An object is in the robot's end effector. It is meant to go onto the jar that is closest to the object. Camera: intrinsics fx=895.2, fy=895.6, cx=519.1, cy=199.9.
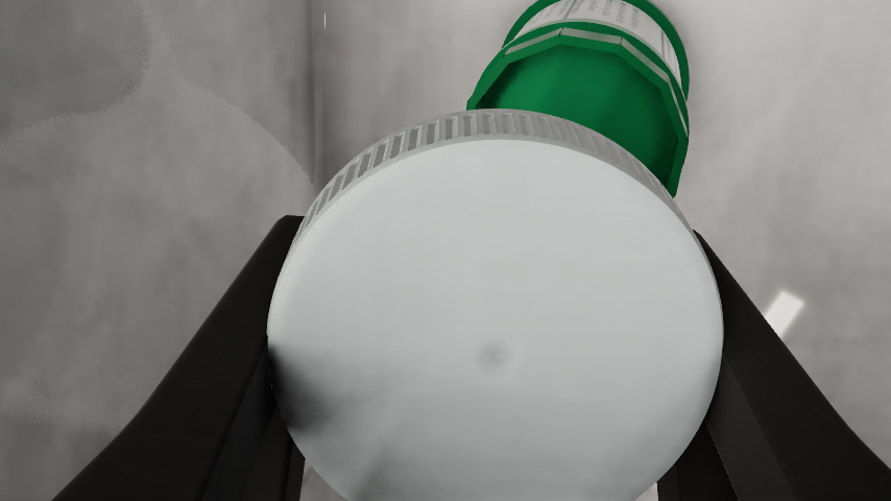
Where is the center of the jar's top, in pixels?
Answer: [571, 148]

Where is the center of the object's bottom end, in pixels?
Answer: [495, 313]

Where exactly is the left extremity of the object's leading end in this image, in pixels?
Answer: [286, 262]

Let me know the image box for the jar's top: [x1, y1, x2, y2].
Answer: [462, 37, 686, 250]

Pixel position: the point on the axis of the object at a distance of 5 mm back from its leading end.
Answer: [497, 337]

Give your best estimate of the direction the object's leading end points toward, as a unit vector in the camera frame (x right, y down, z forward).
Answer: [-0.06, -0.32, 0.94]

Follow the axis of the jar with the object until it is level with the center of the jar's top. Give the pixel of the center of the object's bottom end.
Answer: [554, 148]

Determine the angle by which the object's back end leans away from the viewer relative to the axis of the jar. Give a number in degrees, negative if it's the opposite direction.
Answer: -5

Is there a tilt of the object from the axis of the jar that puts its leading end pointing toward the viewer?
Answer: No

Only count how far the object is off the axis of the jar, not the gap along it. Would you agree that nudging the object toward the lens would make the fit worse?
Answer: No

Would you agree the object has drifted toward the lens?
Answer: No

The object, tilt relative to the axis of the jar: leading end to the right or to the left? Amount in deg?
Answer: Left, 11 degrees
